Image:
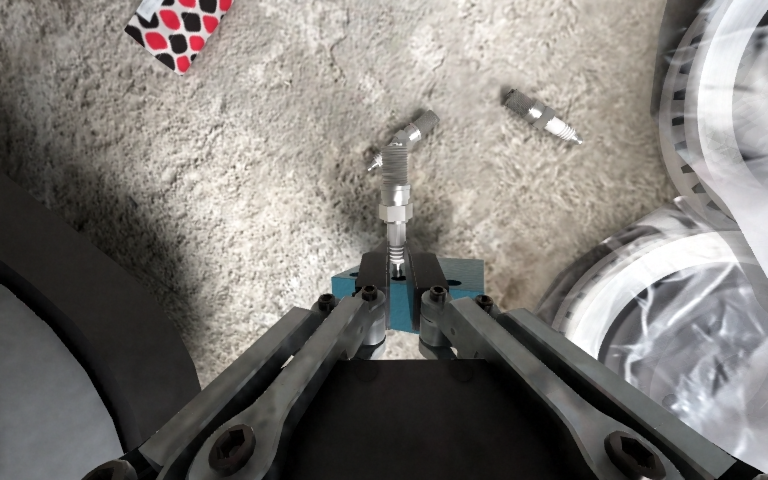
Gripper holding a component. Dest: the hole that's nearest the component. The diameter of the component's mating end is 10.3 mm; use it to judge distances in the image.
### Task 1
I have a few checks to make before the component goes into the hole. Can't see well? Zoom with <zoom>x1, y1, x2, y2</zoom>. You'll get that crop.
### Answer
<zoom>350, 210, 450, 310</zoom>
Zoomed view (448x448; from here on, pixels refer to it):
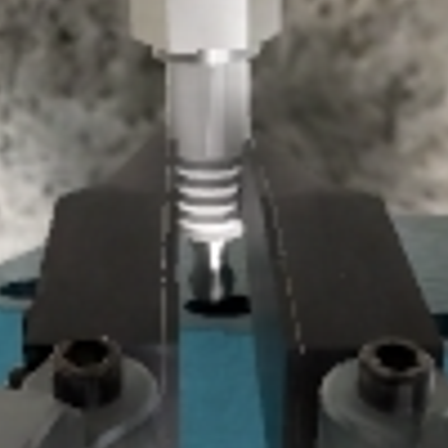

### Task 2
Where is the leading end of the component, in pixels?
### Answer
(212, 291)

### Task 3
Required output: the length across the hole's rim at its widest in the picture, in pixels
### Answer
81

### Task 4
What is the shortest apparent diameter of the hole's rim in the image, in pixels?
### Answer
23

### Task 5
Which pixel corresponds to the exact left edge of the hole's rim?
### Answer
(184, 306)

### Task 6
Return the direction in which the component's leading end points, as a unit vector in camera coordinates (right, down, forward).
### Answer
[0.04, 0.94, 0.33]

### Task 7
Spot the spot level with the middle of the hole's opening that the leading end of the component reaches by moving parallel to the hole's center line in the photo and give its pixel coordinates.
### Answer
(212, 305)

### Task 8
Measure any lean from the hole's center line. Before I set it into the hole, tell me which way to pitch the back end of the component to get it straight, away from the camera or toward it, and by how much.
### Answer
Away from the camera by 13°

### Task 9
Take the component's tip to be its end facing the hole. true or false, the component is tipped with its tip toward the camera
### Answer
false
